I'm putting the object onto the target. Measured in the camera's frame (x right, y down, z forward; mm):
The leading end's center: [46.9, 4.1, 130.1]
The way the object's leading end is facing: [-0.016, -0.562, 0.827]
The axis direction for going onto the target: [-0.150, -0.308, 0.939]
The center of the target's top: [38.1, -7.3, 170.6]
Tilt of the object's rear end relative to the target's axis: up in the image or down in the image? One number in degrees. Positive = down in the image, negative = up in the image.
+16
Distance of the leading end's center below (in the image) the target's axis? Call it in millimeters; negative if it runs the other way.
-1.9
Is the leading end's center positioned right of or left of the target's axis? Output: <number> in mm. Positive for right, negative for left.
+2.4
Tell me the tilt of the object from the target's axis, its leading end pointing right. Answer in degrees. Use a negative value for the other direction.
+7
